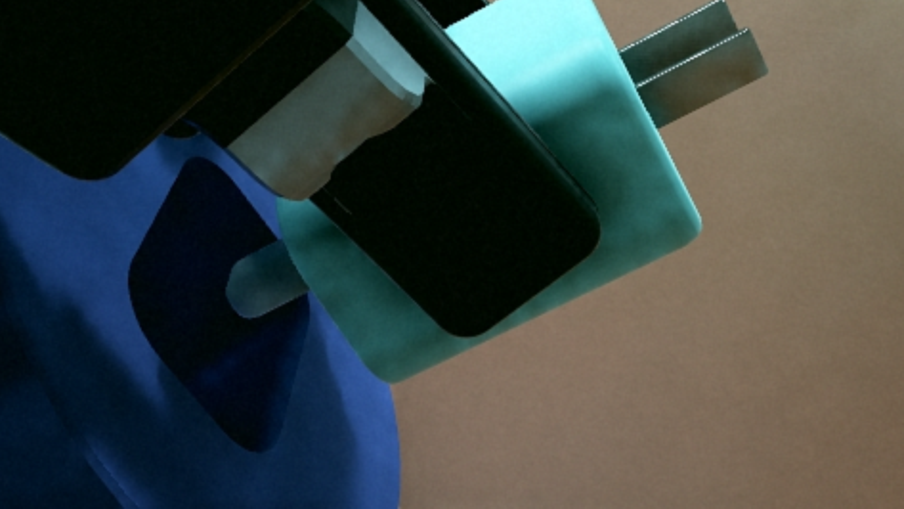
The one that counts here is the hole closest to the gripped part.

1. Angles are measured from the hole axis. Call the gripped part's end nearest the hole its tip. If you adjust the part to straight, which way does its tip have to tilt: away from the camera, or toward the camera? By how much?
Away from the camera, 5.2 degrees

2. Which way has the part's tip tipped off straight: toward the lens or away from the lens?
Toward the lens, by 5.2°.

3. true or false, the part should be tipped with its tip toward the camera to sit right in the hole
false
